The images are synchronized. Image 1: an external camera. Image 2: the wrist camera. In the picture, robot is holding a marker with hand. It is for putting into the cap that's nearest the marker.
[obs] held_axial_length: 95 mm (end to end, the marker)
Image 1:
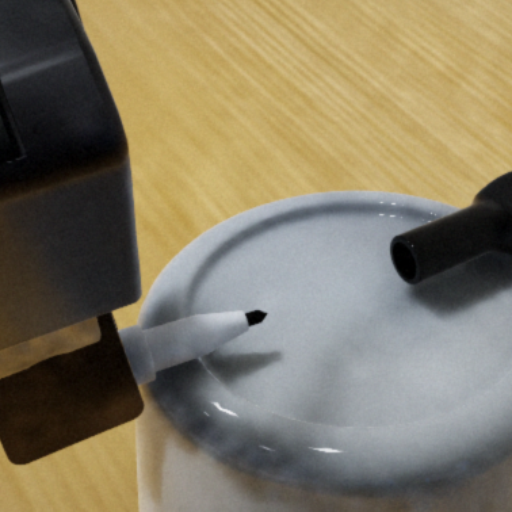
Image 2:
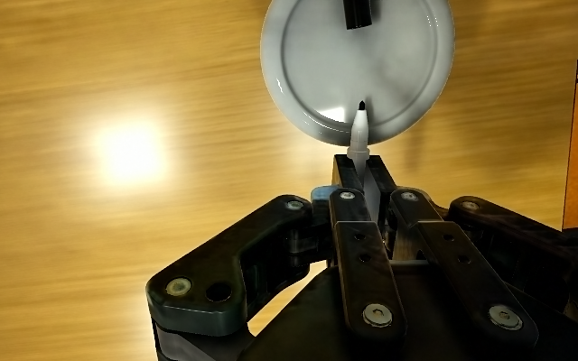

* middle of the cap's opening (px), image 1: (404, 260)
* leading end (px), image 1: (267, 313)
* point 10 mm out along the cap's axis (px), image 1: (360, 279)
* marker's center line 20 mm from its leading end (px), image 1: (153, 349)
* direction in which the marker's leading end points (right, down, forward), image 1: [0.87, -0.26, 0.41]
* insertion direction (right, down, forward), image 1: [0.76, -0.31, 0.57]
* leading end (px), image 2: (362, 100)
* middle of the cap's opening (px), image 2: (359, 27)
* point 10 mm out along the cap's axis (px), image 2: (362, 54)
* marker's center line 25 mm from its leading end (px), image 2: (357, 157)
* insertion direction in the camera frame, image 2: [-0.18, -0.93, -0.30]
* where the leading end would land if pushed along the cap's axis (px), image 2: (353, 28)
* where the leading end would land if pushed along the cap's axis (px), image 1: (397, 258)

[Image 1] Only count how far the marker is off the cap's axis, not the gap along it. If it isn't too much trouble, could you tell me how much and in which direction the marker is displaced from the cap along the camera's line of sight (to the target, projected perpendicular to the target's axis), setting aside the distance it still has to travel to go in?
2.2 mm away from the camera

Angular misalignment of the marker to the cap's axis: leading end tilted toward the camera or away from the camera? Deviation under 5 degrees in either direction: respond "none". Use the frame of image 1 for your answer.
toward

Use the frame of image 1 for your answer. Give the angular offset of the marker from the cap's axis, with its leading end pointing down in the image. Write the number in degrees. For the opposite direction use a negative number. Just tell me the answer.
5

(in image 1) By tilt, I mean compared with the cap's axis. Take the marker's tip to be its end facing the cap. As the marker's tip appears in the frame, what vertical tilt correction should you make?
Tip tilted up

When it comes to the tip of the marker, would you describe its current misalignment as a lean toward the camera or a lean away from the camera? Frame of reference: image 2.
Toward

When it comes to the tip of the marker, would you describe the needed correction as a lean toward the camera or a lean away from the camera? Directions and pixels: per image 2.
Away

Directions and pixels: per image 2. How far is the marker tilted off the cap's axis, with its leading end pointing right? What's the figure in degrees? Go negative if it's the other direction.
12

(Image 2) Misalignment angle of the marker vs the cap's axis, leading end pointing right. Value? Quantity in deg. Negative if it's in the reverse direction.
12
